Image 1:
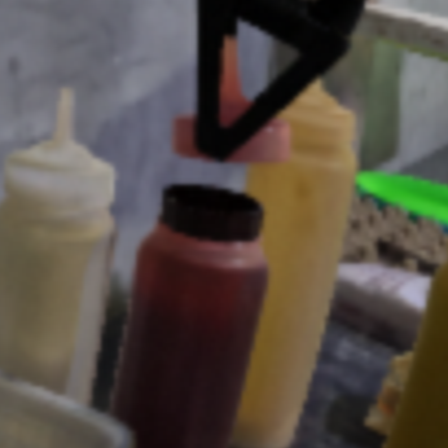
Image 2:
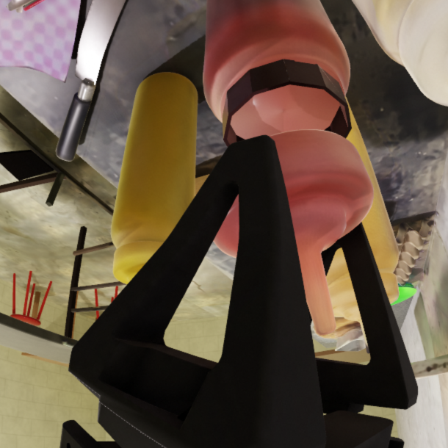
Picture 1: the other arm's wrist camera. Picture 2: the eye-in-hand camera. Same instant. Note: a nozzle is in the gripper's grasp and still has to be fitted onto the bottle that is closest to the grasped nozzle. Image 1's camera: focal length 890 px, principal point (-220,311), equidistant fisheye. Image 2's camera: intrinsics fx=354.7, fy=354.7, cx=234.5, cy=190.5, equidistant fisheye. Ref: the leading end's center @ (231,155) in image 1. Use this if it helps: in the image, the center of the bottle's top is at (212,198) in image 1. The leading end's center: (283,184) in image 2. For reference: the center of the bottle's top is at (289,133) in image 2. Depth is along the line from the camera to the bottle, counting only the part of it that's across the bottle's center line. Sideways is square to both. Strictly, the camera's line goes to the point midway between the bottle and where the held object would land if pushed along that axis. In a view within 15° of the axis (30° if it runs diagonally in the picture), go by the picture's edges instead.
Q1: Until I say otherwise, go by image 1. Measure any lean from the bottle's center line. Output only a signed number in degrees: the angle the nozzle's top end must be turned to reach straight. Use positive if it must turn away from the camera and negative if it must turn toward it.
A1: -3

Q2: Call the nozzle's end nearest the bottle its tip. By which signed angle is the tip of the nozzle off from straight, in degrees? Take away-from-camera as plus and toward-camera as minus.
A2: -3°

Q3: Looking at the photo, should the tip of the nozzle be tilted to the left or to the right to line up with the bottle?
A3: To the left.

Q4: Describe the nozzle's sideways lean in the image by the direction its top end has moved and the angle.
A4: Left, 6°

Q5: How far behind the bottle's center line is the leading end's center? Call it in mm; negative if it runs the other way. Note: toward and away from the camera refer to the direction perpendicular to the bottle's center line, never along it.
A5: -1

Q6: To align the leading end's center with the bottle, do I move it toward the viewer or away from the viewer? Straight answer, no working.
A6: away
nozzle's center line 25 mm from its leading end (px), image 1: (231,101)
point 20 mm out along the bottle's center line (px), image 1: (218,156)
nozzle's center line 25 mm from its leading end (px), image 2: (301,246)
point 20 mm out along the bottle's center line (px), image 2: (297,174)
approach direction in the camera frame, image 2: [-0.05, -0.82, 0.57]
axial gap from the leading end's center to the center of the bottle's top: 21 mm
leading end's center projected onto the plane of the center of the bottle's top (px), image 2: (276,139)
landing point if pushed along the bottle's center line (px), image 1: (224,200)
